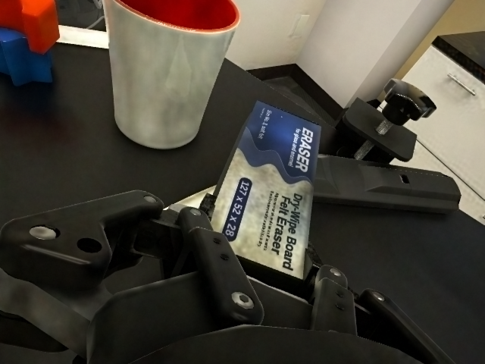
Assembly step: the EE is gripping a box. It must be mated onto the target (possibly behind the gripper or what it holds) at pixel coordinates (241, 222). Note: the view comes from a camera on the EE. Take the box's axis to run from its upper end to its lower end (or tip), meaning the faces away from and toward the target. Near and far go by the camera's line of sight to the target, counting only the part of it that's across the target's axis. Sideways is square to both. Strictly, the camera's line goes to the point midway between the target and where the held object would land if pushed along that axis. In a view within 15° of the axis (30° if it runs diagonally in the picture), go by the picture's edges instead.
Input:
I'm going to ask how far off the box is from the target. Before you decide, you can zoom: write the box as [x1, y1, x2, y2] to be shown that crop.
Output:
[90, 70, 350, 330]
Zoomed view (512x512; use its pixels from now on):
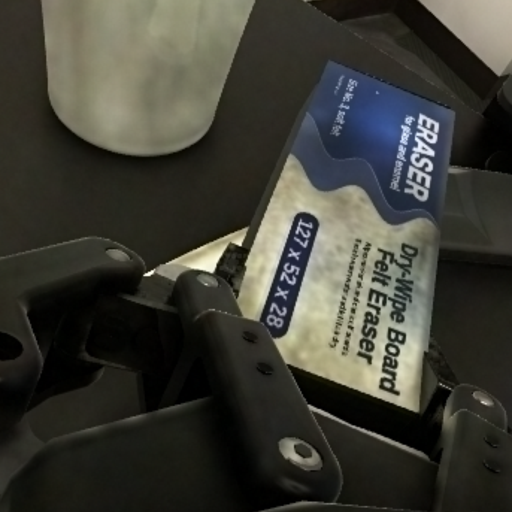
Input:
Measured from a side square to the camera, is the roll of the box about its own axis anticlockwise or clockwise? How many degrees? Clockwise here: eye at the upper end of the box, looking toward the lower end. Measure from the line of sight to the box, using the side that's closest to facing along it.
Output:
anticlockwise, 9.5°
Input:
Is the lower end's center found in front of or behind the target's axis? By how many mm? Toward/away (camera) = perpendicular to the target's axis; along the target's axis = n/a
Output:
behind, 0.4 mm
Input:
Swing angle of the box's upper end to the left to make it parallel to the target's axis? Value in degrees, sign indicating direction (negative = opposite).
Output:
-1.1
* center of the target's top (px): (297, 301)
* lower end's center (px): (327, 250)
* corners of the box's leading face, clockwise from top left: (299, 111), (421, 161), (370, 464), (178, 391)
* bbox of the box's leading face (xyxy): [178, 111, 421, 464]
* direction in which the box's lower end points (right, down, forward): [-0.29, 0.62, 0.73]
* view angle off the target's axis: 36.0°
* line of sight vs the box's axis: 41.6°
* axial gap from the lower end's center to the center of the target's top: 33.1 mm
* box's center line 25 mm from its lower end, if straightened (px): (354, 203)
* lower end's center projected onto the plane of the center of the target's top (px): (297, 300)
